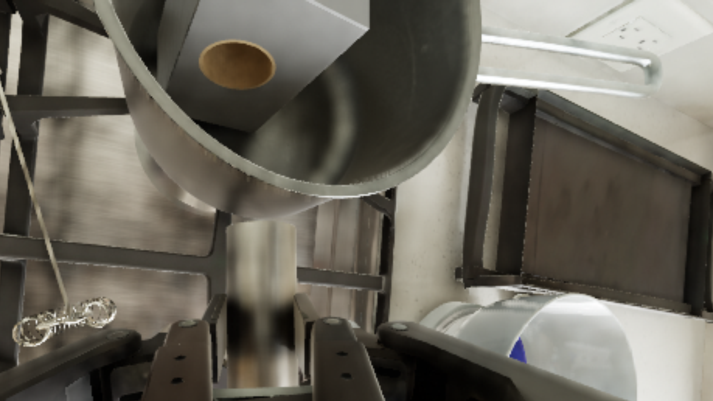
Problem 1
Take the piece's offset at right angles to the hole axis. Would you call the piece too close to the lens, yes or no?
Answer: Yes
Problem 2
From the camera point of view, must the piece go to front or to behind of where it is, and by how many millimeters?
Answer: To behind, 9.9 mm
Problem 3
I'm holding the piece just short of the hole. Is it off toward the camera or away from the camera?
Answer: It's off toward the camera.
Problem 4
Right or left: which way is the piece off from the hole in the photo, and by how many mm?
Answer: Right, 10.9 mm
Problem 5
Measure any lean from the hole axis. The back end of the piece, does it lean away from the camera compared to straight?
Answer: No
